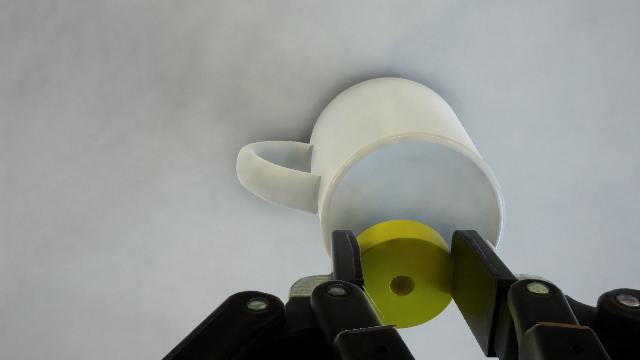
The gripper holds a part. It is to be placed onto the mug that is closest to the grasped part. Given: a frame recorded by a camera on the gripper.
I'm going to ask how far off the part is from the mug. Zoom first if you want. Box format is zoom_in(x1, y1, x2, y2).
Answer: zoom_in(240, 50, 550, 360)
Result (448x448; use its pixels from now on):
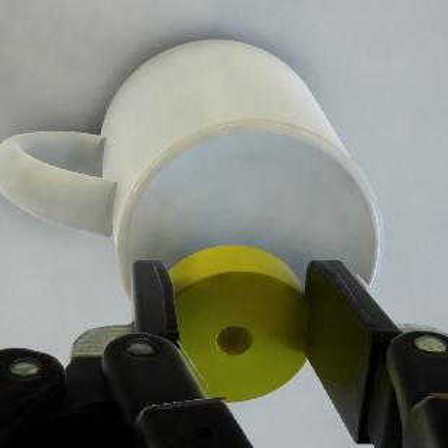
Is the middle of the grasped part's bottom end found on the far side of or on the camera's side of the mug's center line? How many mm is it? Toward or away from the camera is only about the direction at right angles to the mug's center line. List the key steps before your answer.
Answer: Leading end at [226, 311], mug at [249, 250]
Gap along the axis ≈ 10.0 mm
Pushed straight on, it lands at [221, 294]
Its miss has a component of 34.0 px away from the camera
Scale that way ≈ 3.83 px/mm
Offset = 34.0 / 3.83 = 8.9 mm
Answer: 8.9 mm to the far side
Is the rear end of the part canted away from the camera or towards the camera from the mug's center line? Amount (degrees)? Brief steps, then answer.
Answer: If it were straight, the part would be seen about 25° from end-on
It's seen about 37° from end-on
Its rear end leans 37 - 25 = 12° away from the camera, so its leading end points towards the camera
Answer: 12 degrees away
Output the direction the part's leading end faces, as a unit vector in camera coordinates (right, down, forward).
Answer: [-0.03, -0.45, 0.89]
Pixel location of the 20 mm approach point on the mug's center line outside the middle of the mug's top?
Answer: [262, 282]
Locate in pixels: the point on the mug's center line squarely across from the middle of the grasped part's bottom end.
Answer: [255, 265]
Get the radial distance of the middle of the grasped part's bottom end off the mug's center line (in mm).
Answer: 13.1
